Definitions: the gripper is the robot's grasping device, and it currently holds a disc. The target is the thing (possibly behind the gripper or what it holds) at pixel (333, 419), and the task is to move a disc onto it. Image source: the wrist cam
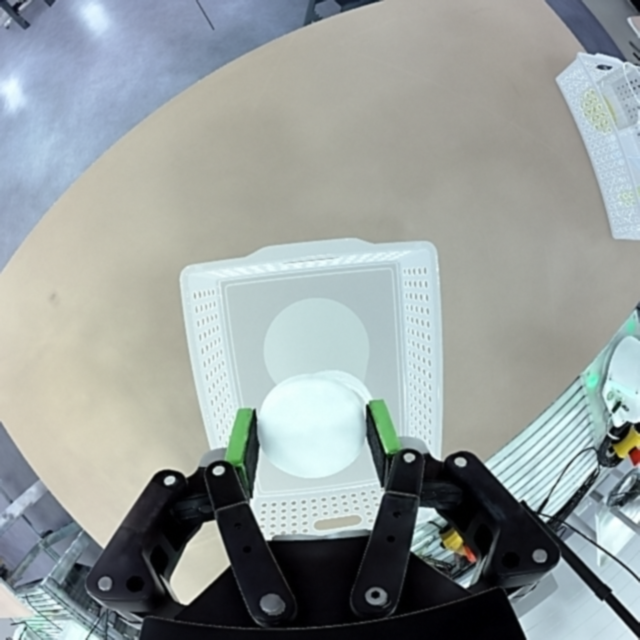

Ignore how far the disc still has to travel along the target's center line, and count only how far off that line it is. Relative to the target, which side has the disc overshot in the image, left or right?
Left

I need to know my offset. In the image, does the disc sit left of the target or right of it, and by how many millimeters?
Left of it, 11.2 mm

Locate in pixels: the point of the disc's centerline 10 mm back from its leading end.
(312,430)

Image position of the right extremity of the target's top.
(377,411)

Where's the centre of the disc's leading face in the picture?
(311,422)

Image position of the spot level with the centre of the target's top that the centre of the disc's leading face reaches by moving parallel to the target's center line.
(311,421)

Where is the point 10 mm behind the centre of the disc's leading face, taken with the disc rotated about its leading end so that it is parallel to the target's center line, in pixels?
(312,431)

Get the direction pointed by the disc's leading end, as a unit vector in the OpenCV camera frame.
[-0.05, -0.13, 0.99]

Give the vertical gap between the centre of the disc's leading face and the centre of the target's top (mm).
1.1 mm

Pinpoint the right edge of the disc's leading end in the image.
(362,413)

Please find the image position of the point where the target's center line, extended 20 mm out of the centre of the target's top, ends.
(337,437)

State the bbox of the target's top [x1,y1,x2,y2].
[289, 377, 376, 457]

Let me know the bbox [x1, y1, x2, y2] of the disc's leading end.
[259, 373, 362, 465]

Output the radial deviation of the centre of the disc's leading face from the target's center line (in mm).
11.3 mm
